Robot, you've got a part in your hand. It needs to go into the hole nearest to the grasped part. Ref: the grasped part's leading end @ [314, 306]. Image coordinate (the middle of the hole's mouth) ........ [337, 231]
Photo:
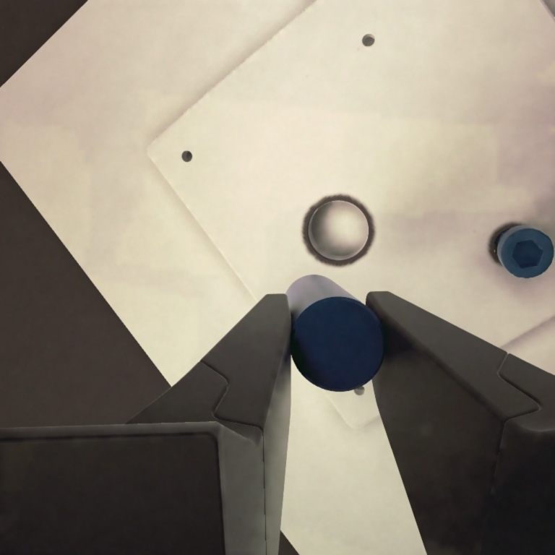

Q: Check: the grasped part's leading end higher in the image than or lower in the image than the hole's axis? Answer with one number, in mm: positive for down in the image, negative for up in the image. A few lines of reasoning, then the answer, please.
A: Leading end at [314, 306], hole at [337, 231]
Gap along the axis ≈ 32.1 mm
Pushed straight in, it lands at [327, 278]
Its miss has a component of 47.7 px down in the image
Scale that way ≈ 3.28 px/mm
Offset = 47.7 / 3.28 = 14.5 mm
Answer: 14.5
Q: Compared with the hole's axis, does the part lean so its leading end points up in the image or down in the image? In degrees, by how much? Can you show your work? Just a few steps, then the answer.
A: Leading end at [314, 306]
30 mm back along its center line: [327, 325]
If it were straight, that would be at [295, 346]
The difference has a component of 20.7 px up in the image
At about 4.85 px/mm, that's 20.7 / 4.85 = 4.3 mm
Its back end leans asin(4.3 / 30) = 8° that way, so its leading end points down in the image
Answer: down, 8 degrees
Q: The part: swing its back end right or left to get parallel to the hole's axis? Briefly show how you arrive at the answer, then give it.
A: Leading end at [314, 306]
30 mm back along its center line: [327, 325]
If it were straight, that would be at [295, 346]
The difference has a component of 30.4 px right
At about 5.06 px/mm, that's 30.4 / 5.06 = 6.0 mm
Its back end leans asin(6.0 / 30) = 12° that way, so its leading end points left
Answer: left
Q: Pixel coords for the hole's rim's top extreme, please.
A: [338, 200]
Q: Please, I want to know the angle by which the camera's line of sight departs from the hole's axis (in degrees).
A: 9 degrees
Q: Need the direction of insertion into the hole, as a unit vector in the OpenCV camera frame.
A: [0.19, -0.21, 0.96]
